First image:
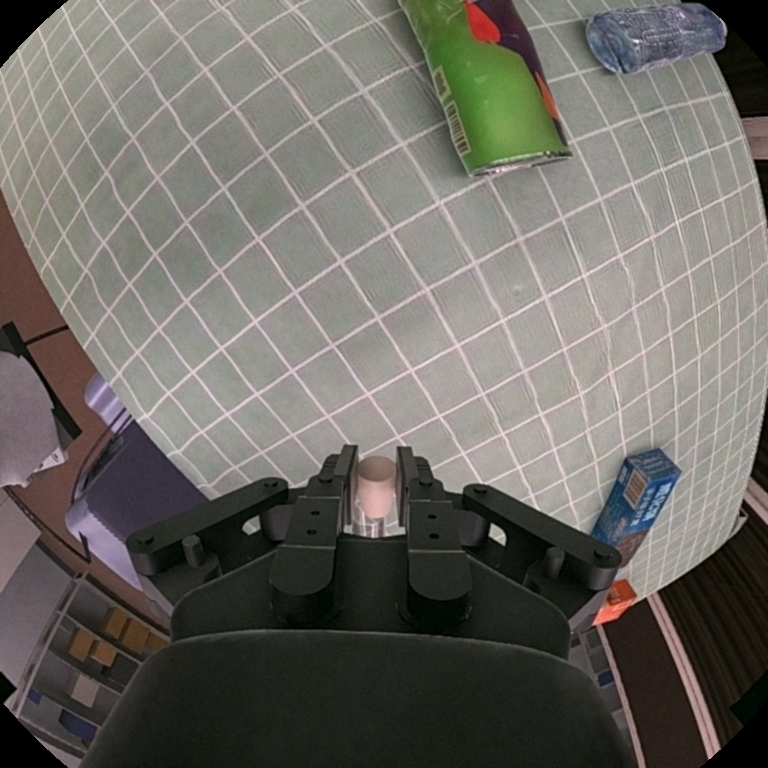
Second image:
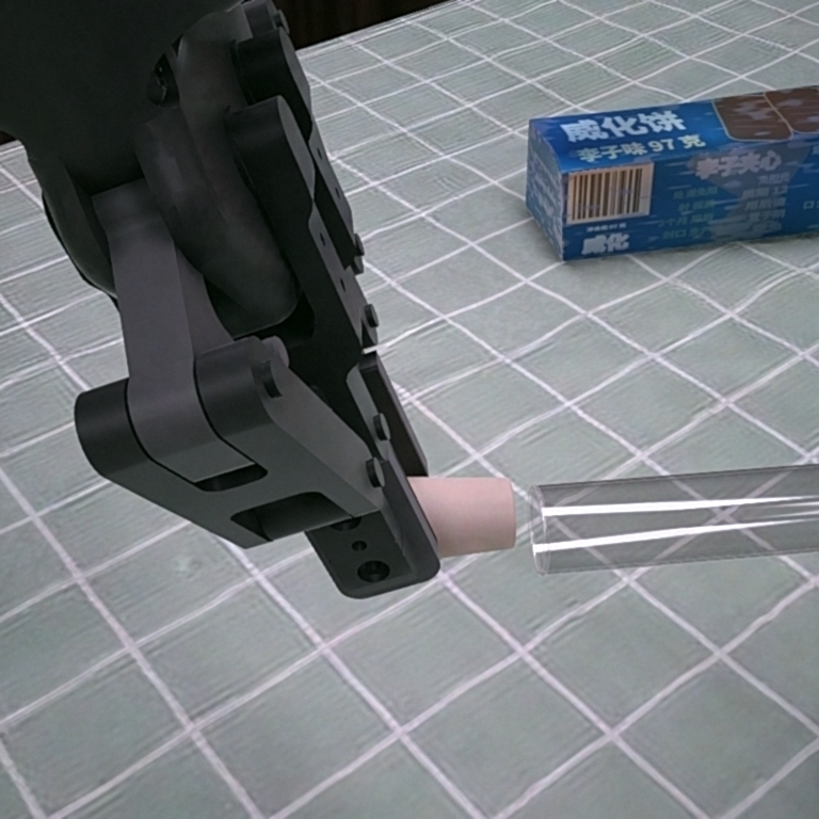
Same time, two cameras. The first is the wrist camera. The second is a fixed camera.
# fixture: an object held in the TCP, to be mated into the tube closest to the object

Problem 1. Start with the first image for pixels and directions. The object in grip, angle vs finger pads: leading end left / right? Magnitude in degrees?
Right, 0.2°
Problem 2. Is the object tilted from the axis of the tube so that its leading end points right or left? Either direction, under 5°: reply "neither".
neither
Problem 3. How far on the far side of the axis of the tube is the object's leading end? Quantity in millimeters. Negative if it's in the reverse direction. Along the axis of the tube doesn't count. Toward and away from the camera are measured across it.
-1.8
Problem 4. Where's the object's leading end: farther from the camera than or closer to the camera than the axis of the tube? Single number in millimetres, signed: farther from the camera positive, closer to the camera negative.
-1.8
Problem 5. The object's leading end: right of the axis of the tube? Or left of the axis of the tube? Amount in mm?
Right, 4.3 mm
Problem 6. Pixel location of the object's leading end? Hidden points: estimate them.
x=376, y=507
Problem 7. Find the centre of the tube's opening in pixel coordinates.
x=367, y=510
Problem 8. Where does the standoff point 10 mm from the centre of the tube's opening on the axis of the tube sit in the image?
x=367, y=497
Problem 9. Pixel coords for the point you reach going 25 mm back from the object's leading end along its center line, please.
x=376, y=472
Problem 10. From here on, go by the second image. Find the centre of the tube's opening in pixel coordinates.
x=535, y=530
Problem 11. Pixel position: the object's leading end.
x=511, y=512
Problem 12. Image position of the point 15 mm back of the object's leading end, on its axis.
x=442, y=517
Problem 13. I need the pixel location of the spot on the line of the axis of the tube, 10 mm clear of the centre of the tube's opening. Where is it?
x=489, y=534
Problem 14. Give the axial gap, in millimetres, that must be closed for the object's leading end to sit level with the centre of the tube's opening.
4.5 mm
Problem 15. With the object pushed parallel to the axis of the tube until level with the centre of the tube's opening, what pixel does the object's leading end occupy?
x=532, y=511
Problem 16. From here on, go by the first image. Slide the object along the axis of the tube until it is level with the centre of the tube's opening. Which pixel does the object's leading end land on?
x=376, y=513
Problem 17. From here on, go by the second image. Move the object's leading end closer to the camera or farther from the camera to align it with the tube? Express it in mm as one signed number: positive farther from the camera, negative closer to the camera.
-1.9
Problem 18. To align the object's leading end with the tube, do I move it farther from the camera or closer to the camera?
Closer
